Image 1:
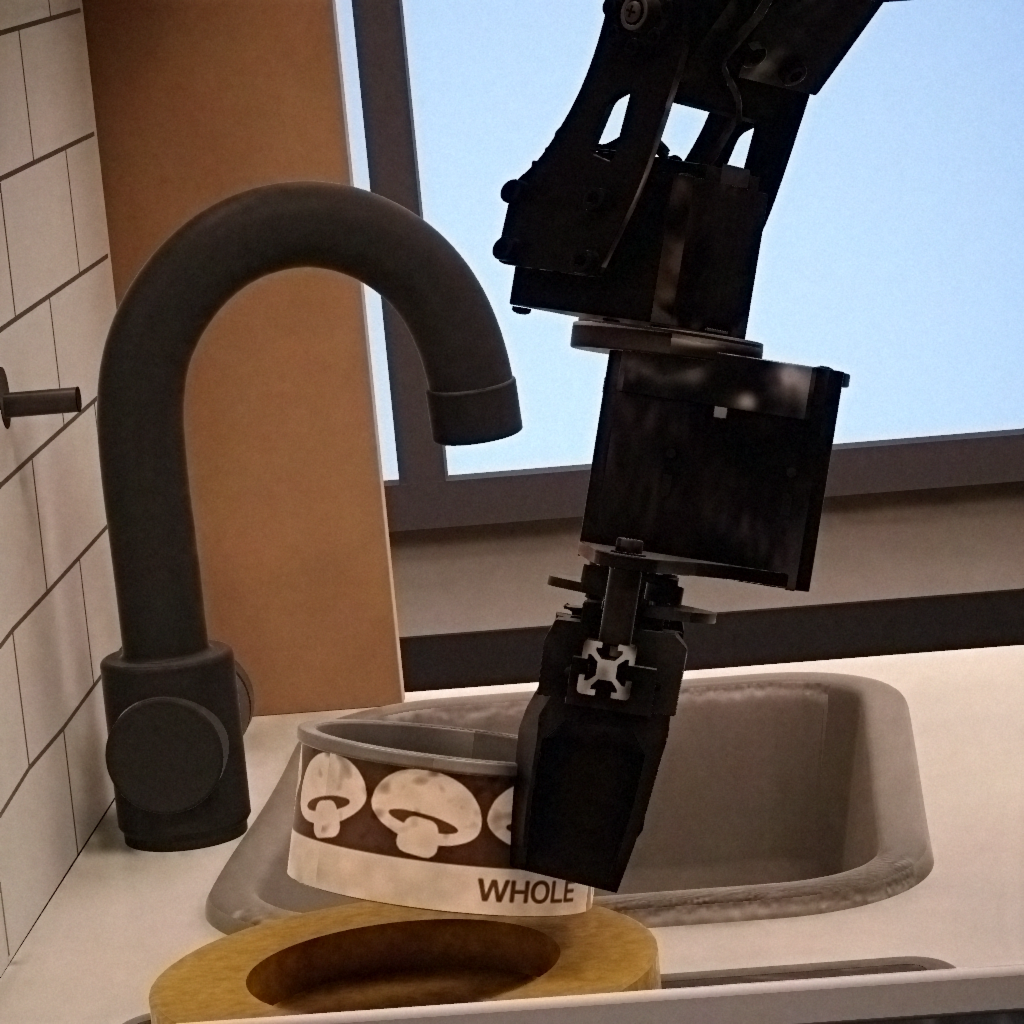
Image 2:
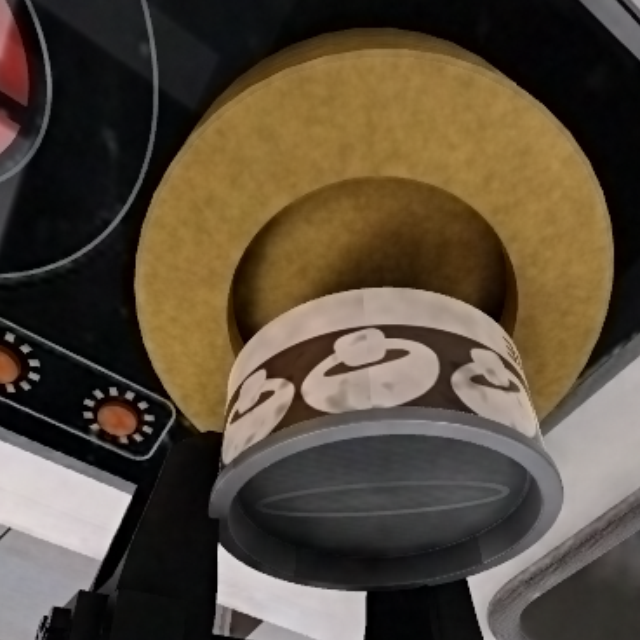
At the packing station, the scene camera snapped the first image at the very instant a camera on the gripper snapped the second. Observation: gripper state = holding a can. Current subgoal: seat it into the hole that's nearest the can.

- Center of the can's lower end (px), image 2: (373, 401)
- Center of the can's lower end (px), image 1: (439, 889)
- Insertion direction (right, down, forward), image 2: [0.00, -0.66, 0.76]
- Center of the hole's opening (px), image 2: (371, 328)
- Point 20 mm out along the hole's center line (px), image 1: (393, 871)
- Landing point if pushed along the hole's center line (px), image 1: (446, 954)
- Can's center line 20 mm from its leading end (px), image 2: (379, 478)
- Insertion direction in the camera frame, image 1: [0.09, 0.98, 0.17]
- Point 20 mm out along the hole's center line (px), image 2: (377, 378)
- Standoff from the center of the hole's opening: 1.38 cm
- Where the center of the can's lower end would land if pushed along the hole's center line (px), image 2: (369, 366)

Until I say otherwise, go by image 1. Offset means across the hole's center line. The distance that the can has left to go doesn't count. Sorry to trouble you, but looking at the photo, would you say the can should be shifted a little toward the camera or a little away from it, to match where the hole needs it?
toward

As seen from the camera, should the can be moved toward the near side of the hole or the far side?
near

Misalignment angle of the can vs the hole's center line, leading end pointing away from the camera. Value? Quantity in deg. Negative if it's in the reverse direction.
-7

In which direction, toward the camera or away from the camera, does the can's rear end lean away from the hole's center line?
Away
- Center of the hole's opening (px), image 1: (403, 965)

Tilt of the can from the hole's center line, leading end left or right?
Left

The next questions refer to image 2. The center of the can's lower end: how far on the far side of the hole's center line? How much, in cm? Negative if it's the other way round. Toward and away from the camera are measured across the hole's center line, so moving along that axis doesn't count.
+1.02

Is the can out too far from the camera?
Yes
